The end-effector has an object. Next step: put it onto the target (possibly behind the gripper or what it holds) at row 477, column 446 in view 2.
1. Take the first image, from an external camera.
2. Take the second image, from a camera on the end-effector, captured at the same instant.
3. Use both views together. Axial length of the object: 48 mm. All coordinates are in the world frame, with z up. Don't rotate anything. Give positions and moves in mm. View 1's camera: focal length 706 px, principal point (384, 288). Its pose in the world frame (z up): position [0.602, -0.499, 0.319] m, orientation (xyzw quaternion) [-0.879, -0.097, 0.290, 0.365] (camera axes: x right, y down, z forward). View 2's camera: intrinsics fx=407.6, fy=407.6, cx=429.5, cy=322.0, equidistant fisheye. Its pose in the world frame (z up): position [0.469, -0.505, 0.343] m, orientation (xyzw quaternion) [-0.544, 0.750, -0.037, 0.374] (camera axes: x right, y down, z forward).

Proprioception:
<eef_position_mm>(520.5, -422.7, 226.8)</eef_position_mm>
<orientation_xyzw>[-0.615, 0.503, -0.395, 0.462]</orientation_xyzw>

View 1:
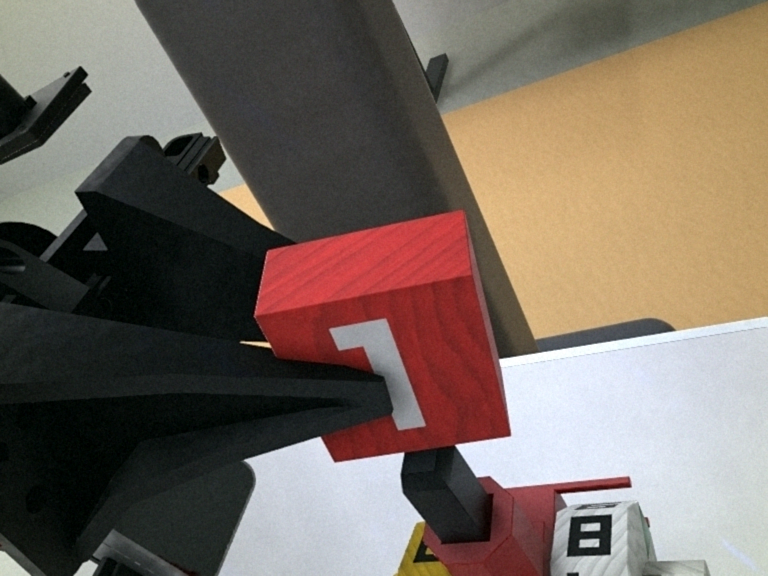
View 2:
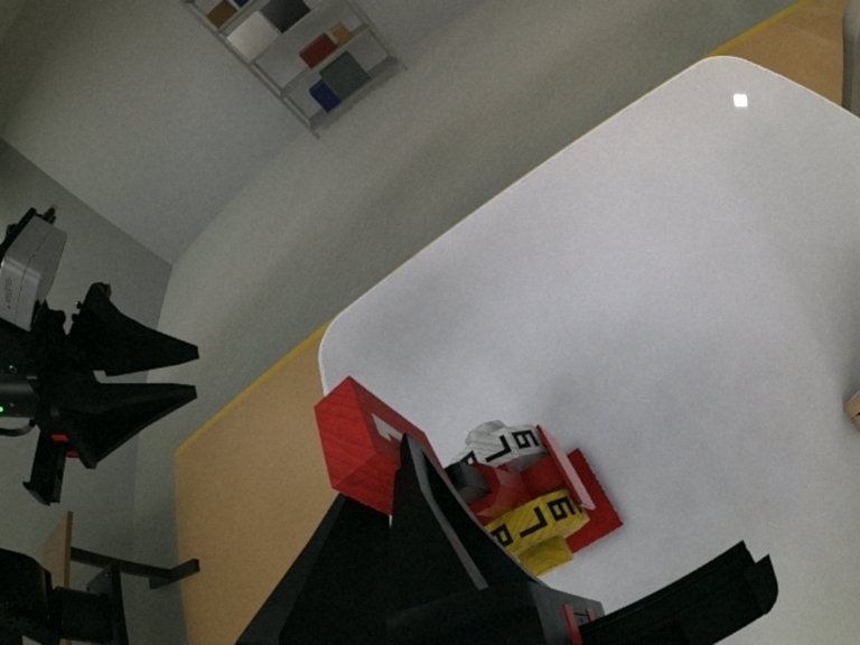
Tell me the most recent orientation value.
[-0.615, 0.503, -0.395, 0.462]
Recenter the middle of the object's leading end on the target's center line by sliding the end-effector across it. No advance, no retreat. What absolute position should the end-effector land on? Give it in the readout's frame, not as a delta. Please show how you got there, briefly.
Now at (520.5, -422.7, 226.8)
Move by (-0.2, -6.7, 0.0)
x: 520.5 - 0.2 = 520.3
y: -422.7 - 6.7 = -429.4
z: 226.8 + 0.0 = 226.8
Answer: (520.3, -429.4, 226.8)
